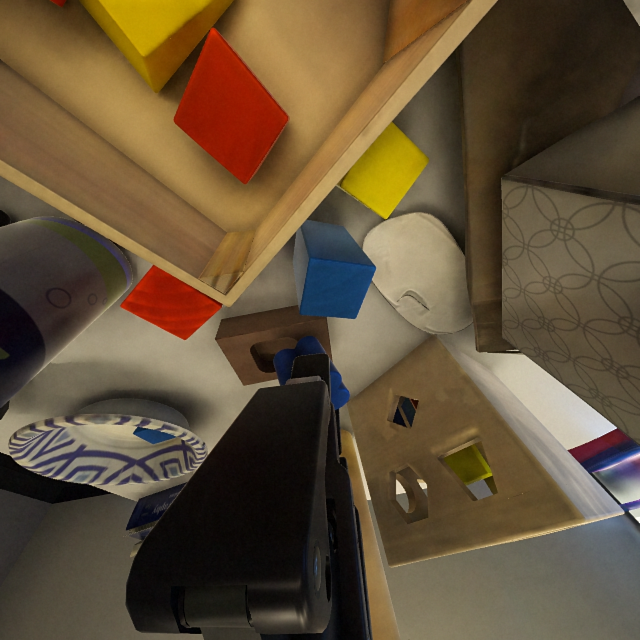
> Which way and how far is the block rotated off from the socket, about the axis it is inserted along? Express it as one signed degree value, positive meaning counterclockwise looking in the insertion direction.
+12°
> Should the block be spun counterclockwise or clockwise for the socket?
Clockwise
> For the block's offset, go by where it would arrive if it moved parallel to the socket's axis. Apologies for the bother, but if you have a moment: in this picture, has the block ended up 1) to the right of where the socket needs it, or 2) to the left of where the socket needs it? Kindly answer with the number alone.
1
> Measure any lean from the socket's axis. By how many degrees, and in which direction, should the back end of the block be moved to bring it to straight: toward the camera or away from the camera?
12°, away from the camera
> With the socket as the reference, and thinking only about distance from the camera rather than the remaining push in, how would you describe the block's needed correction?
Further from the camera
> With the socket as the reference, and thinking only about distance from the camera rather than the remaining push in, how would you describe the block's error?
Closer to the camera than the target
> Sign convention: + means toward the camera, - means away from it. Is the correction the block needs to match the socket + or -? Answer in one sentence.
The correction is -.
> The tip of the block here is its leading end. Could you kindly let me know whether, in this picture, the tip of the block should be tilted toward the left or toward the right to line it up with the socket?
The tip should be tilted toward the right.
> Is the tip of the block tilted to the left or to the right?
The tip is tilted to the left.
